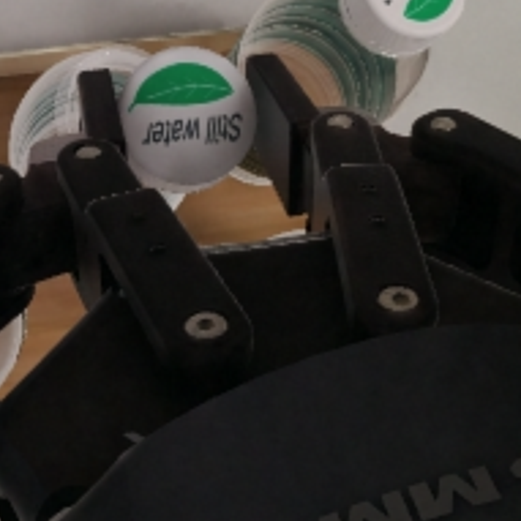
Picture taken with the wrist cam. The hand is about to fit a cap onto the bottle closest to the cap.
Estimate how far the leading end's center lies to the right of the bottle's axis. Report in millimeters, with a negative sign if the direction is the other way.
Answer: 14

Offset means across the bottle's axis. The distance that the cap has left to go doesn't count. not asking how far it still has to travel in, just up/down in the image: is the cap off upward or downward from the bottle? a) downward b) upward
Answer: a

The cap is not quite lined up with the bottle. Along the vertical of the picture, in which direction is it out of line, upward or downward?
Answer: Downward
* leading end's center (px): (180, 125)
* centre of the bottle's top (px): (121, 95)
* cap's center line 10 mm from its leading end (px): (185, 118)
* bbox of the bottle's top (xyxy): [68, 44, 173, 147]

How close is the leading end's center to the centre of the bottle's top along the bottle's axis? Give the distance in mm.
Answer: Unclear when looking along the axis: about 0 to 8 mm. A look from the side would settle it.
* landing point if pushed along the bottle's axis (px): (178, 127)
